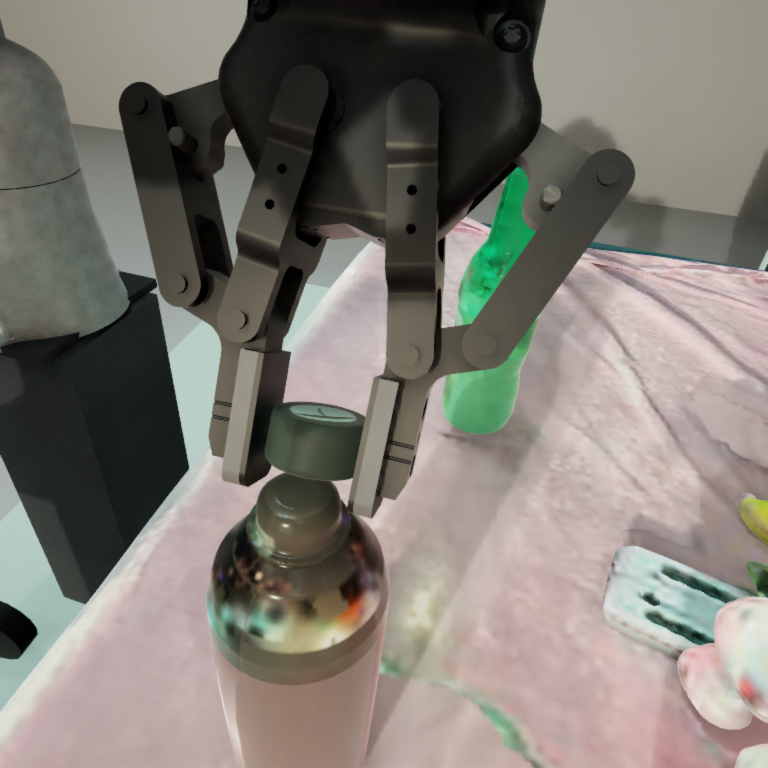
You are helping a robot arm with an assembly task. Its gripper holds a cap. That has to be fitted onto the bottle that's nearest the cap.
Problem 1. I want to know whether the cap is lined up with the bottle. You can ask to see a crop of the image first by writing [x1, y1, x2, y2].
[250, 380, 440, 570]
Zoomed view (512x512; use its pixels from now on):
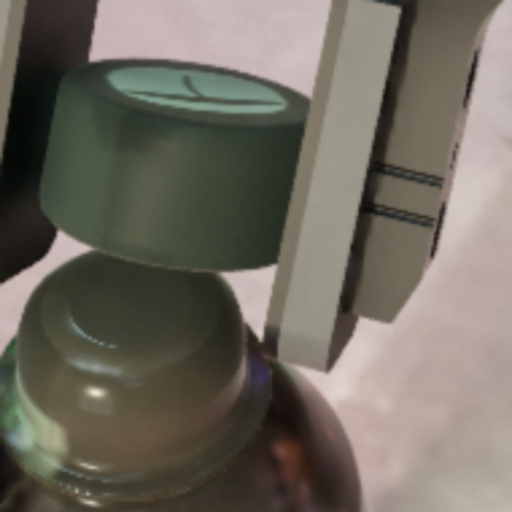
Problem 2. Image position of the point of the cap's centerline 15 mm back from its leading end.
x=195, y=91
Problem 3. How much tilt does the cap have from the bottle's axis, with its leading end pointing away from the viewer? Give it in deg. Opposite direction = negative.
-26
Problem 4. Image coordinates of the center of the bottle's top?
x=131, y=300
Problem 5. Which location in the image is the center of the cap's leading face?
x=173, y=226
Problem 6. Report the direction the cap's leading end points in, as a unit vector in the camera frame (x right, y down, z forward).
[-0.18, 0.97, 0.17]
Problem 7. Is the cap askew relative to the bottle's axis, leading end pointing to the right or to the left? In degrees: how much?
left, 10°
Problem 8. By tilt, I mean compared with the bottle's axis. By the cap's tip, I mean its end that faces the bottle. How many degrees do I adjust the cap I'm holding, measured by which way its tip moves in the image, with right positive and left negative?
10°
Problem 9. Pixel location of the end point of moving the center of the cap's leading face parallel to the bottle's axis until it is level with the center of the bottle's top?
x=173, y=312
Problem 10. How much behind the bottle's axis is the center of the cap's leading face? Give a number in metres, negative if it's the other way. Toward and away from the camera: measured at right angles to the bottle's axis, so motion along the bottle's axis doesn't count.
-0.002
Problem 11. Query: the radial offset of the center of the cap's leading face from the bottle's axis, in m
0.005 m
